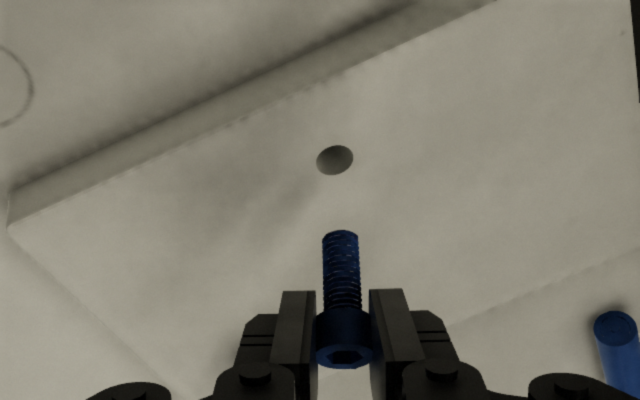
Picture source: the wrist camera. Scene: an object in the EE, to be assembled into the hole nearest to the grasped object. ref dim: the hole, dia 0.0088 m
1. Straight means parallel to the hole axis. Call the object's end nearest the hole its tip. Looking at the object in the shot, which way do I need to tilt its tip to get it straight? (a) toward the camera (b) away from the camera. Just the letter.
b

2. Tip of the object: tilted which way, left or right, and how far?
14° to the right

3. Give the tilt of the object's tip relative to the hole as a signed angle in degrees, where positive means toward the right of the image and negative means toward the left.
+14°

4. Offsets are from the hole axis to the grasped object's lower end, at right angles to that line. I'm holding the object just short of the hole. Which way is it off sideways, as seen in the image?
Left.

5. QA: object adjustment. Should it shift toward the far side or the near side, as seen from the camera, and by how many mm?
Near side, 4.0 mm

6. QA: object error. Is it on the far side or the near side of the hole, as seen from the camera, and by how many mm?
Far side, 4.0 mm

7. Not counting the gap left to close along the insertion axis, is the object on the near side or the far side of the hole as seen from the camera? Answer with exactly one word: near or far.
far
